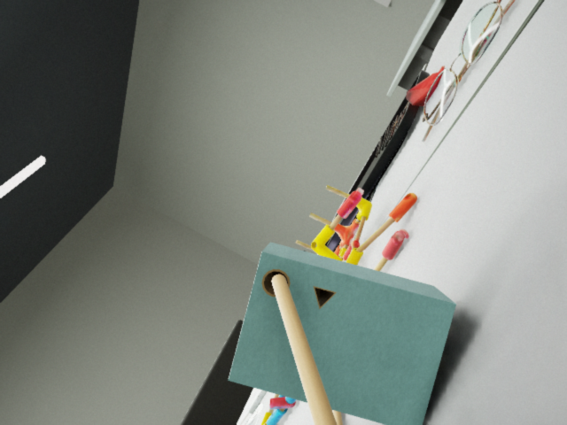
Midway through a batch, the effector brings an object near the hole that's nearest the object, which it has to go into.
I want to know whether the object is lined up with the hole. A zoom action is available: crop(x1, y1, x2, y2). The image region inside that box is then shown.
crop(210, 240, 320, 350)
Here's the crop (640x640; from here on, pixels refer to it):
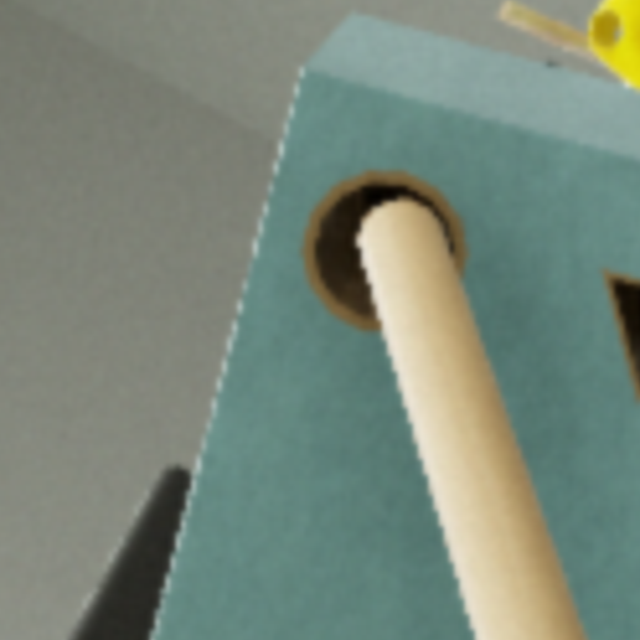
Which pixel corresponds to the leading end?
(399, 234)
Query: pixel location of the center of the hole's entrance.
(384, 251)
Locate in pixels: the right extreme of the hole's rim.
(454, 252)
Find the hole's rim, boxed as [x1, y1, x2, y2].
[314, 183, 454, 319]
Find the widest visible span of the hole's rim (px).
141 px
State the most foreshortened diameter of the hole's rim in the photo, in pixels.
136 px
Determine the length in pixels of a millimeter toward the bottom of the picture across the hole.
16.1
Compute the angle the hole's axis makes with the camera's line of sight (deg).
10.1 degrees
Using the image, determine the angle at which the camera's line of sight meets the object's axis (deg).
28.9 degrees
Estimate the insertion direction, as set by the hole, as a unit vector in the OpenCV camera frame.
[0.06, -0.04, 1.00]
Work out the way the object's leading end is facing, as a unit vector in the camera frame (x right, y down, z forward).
[-0.16, -0.35, 0.92]
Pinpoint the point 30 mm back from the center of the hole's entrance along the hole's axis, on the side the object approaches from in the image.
(344, 343)
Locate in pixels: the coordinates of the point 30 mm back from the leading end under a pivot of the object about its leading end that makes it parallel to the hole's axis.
(357, 333)
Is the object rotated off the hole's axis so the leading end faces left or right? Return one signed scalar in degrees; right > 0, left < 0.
-12.3
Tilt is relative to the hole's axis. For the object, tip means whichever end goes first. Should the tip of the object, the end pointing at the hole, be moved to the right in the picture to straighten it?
Yes
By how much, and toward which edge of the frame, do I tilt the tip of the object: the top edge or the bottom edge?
18.5° toward the bottom edge
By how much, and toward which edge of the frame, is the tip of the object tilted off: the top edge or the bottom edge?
18.5° toward the top edge
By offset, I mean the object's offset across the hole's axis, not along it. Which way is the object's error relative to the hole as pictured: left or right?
Right
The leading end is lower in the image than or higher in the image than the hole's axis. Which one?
Higher
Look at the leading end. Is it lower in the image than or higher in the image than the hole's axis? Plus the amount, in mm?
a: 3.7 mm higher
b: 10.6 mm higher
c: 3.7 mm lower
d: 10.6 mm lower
a
